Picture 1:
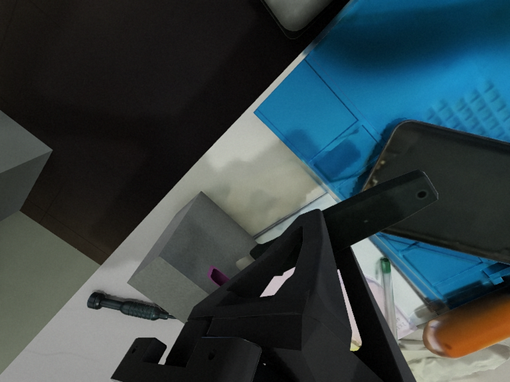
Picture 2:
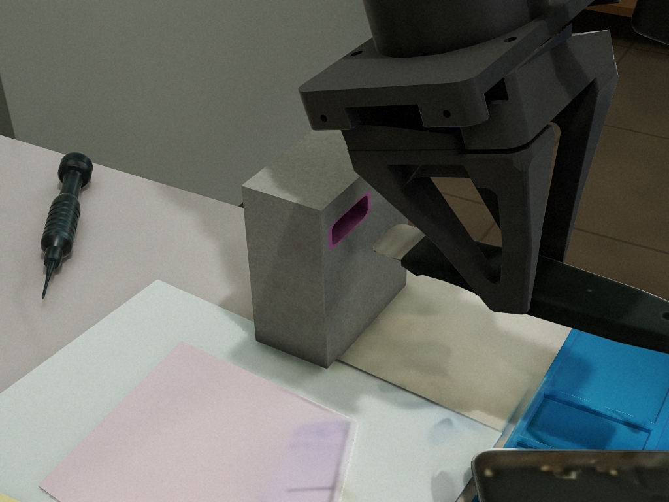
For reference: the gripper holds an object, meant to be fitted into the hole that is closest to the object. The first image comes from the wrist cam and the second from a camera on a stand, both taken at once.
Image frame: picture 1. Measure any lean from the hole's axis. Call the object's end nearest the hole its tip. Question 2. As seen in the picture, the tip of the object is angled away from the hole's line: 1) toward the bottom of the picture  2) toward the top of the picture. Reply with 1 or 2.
2
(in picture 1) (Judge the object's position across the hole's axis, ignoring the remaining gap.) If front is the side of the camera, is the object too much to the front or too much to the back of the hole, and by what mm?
Too much to the back, 2.0 mm.
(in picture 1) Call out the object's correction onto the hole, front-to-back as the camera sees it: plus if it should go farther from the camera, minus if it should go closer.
-2.0 mm
